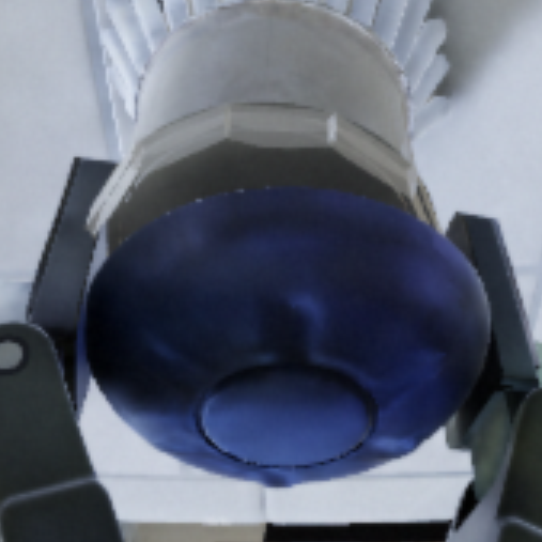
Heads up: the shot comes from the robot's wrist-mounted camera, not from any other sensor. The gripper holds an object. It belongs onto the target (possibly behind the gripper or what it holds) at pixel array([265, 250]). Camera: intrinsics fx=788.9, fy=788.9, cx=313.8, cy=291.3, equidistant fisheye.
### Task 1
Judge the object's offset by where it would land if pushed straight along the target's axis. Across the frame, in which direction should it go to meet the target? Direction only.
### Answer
left
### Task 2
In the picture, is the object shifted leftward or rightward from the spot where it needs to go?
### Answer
It's shifted rightward.
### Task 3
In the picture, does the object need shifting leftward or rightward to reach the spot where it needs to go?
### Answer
It needs shifting leftward.
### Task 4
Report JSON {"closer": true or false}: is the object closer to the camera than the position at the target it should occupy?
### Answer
{"closer": false}
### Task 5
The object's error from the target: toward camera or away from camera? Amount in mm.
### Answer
Away from camera, 7.4 mm.
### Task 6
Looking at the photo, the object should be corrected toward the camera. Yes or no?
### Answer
Yes
